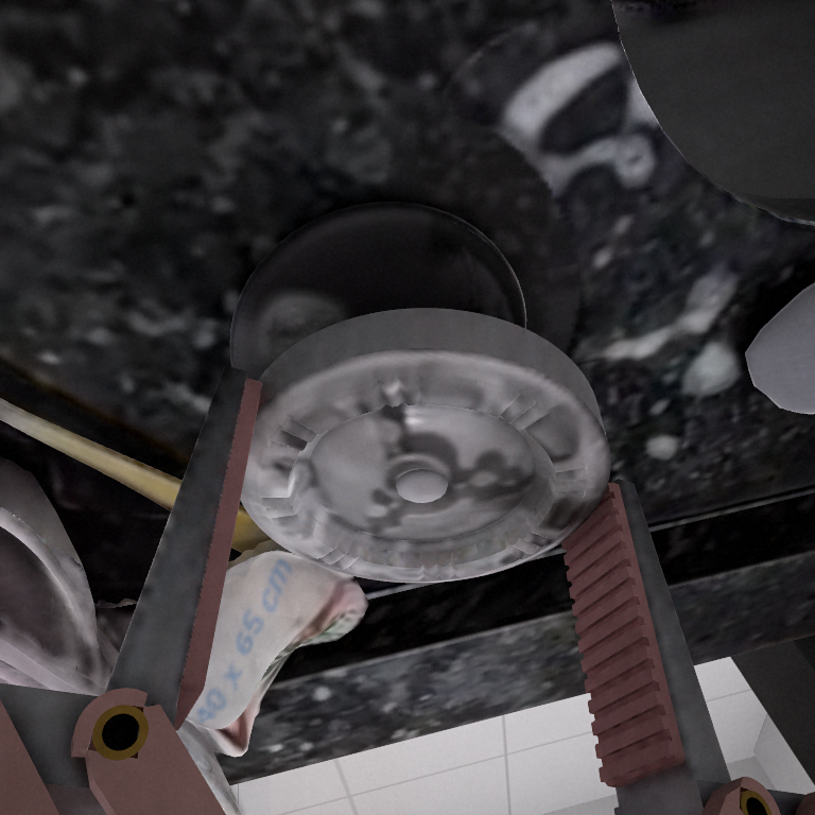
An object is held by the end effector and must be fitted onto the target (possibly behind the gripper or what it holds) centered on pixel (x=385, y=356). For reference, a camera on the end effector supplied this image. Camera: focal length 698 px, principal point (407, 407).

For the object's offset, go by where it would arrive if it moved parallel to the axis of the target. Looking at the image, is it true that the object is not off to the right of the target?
No
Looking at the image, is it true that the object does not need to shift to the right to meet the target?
Yes
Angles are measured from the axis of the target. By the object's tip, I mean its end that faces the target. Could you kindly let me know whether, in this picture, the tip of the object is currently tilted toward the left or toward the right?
The tip is tilted toward the right.
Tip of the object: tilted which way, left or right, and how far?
13° to the right
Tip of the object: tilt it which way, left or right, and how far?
13° to the left
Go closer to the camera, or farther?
Closer.
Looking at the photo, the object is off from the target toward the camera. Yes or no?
No
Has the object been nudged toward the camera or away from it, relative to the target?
Away from it
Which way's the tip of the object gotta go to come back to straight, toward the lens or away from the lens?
Away
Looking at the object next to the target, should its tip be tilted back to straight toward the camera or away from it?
Its tip should be tilted back away from the camera.
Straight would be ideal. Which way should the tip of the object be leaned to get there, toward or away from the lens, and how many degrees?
Away from the lens, 7°
